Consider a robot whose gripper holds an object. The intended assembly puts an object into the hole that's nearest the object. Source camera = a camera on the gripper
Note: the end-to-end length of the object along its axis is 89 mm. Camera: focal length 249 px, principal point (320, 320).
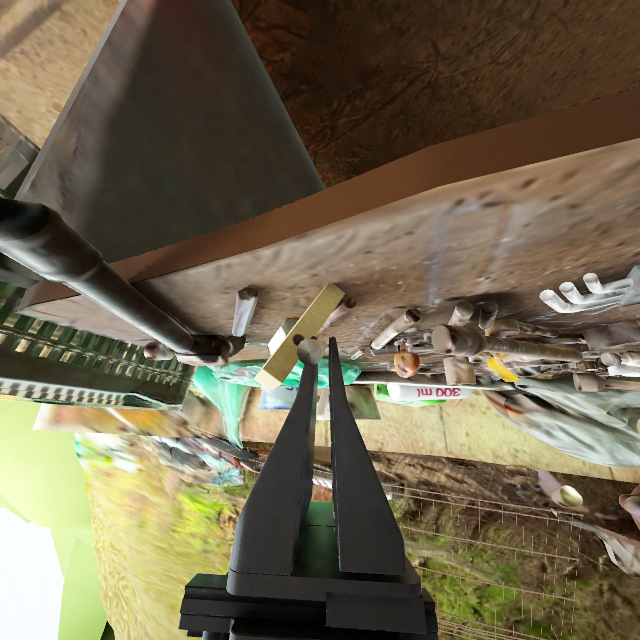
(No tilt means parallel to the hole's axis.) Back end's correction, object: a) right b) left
a
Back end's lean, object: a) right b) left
b
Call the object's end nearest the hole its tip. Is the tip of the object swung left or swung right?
It's swung right.
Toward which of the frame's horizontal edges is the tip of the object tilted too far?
Toward the top edge
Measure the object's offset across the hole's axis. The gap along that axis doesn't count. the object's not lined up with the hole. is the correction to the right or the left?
to the left
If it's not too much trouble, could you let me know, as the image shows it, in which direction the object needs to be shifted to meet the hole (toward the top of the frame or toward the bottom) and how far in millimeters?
Toward the top of the frame, 3 mm
